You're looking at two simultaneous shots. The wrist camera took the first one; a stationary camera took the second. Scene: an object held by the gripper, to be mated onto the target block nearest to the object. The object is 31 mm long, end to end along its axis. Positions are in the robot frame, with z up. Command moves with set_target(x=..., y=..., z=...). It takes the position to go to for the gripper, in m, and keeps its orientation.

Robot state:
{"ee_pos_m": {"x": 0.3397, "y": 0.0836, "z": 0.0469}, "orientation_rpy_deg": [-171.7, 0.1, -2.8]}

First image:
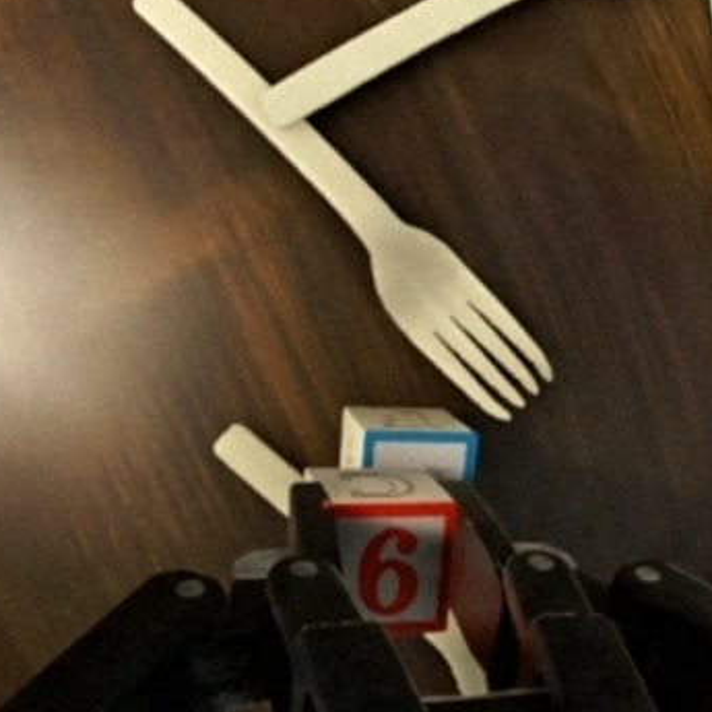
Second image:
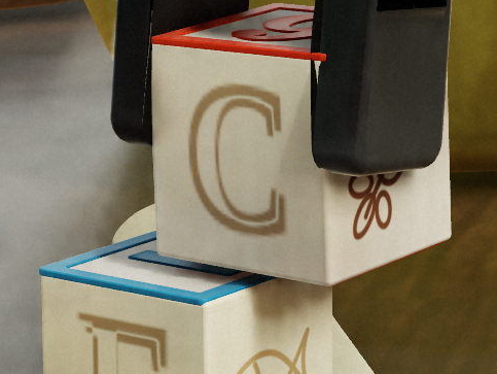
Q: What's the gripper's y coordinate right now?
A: 0.0836 m
